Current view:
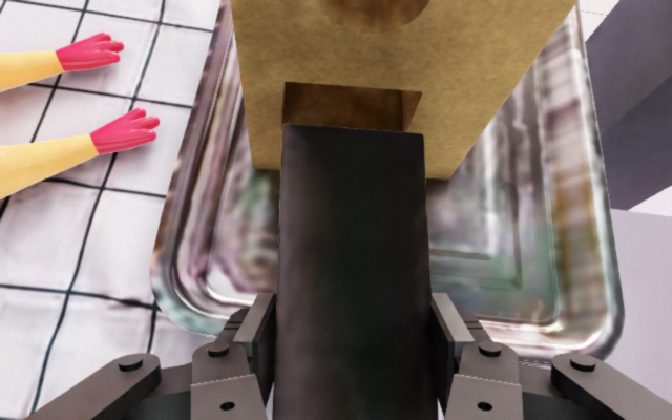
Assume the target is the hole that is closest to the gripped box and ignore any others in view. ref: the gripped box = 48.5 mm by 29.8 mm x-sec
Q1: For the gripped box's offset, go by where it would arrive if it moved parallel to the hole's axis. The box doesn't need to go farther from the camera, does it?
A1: No, it doesn't.

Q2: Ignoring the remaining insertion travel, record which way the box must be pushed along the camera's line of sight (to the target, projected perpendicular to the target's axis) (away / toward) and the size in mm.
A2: Toward, 1.8 mm

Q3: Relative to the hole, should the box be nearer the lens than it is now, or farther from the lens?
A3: Nearer

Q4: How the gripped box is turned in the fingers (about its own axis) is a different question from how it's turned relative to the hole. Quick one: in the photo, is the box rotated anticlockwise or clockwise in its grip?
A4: It's rotated clockwise in its grip.

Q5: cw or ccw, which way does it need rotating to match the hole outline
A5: ccw

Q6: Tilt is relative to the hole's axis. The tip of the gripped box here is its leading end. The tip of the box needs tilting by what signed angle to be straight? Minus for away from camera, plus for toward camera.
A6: -4°
